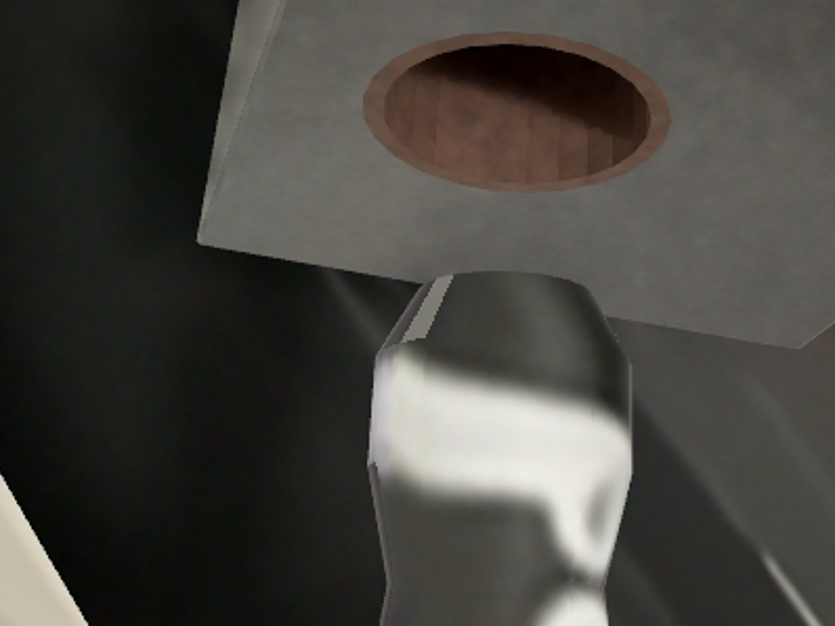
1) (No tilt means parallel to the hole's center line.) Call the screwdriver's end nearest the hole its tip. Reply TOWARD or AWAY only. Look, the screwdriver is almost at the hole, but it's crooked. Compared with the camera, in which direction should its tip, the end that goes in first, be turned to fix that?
AWAY

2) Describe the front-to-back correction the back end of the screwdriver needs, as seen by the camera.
Leaning toward the camera

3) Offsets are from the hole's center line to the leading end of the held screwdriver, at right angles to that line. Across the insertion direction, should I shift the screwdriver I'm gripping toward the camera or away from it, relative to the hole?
I should shift it toward the camera.
